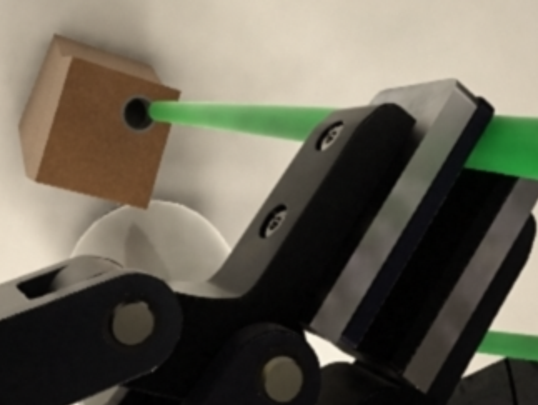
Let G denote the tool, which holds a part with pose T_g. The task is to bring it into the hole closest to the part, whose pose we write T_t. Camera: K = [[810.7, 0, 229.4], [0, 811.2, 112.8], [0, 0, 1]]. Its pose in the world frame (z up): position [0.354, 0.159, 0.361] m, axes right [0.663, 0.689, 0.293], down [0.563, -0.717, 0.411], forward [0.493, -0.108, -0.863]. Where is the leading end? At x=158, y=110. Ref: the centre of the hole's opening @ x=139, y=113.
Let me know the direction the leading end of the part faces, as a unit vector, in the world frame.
[0.26, -0.29, -0.92]
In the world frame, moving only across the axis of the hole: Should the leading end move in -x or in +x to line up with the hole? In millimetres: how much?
0.8 mm +x
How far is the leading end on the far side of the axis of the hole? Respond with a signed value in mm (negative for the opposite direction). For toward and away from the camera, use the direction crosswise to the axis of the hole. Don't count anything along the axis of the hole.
0.2
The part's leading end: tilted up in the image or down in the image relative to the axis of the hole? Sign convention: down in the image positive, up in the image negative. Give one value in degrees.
0
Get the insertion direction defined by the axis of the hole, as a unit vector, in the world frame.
[0.15, -0.35, -0.92]
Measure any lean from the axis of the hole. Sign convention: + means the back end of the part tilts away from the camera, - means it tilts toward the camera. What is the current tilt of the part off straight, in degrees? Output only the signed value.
-7
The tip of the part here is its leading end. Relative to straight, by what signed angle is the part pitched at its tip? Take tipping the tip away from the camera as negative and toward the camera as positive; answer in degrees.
-7°
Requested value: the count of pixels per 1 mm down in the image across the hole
2.4
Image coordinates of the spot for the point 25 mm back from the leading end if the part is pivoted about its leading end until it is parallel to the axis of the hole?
x=180, y=113
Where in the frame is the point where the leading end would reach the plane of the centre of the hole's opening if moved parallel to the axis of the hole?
x=140, y=108
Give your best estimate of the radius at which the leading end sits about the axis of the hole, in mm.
2.3
